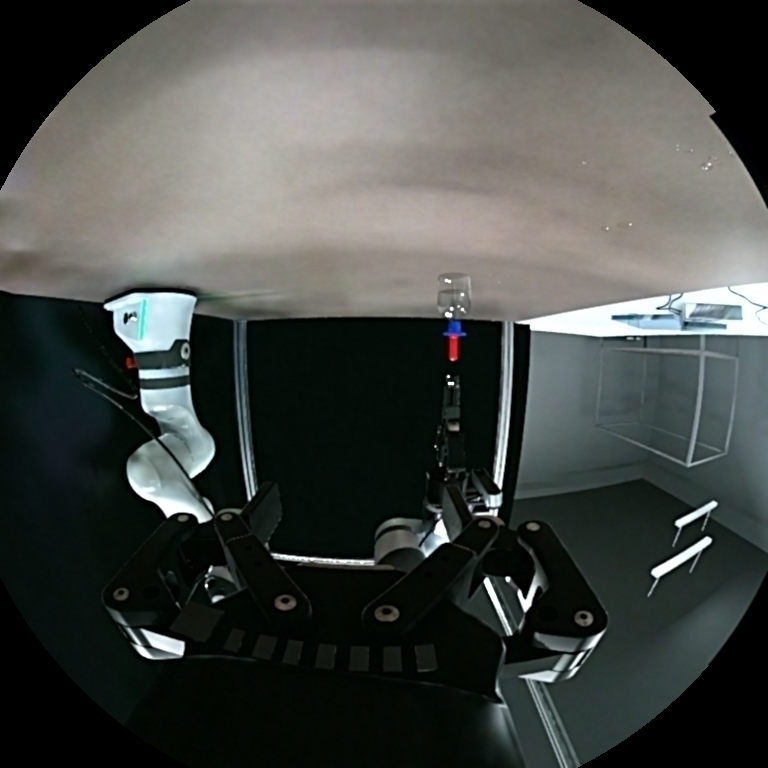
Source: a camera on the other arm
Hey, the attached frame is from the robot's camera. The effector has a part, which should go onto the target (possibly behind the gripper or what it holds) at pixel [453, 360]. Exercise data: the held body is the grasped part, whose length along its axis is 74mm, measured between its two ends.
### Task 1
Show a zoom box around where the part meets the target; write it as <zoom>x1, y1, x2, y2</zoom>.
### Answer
<zoom>390, 310, 490, 410</zoom>
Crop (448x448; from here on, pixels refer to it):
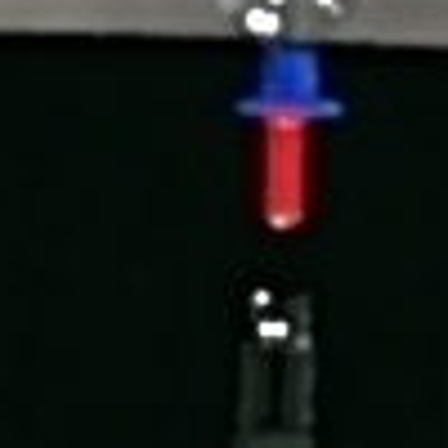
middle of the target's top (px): (283, 224)
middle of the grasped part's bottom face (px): (280, 296)
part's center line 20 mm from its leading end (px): (278, 348)
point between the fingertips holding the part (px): (272, 422)
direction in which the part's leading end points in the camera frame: [0.01, -0.99, -0.11]
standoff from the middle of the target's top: 27.2 mm
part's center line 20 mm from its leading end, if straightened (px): (278, 348)
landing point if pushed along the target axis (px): (281, 224)
